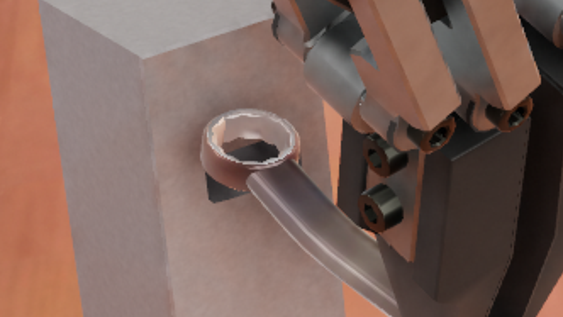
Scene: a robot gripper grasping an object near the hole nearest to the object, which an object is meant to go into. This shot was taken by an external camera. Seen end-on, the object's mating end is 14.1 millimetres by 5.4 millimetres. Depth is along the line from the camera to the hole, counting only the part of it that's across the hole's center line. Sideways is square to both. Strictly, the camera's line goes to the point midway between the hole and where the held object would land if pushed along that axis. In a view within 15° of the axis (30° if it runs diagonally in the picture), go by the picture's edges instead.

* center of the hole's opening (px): (253, 167)
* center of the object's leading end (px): (219, 124)
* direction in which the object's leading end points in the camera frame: [-0.64, -0.50, 0.59]
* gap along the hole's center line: 2 mm
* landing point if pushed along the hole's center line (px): (211, 120)
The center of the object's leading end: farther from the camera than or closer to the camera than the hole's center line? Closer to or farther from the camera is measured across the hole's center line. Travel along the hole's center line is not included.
closer
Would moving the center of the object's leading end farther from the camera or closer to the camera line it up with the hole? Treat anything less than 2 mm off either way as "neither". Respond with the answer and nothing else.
farther
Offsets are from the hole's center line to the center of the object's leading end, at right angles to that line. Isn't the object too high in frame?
Yes
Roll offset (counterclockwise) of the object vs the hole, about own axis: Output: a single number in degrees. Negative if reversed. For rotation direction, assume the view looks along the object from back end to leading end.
+1
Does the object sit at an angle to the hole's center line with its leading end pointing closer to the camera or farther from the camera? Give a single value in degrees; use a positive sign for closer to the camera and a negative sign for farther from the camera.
+18
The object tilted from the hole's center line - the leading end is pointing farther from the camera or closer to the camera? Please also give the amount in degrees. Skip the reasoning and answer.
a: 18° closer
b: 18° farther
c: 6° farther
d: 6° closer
a
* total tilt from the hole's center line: 19°
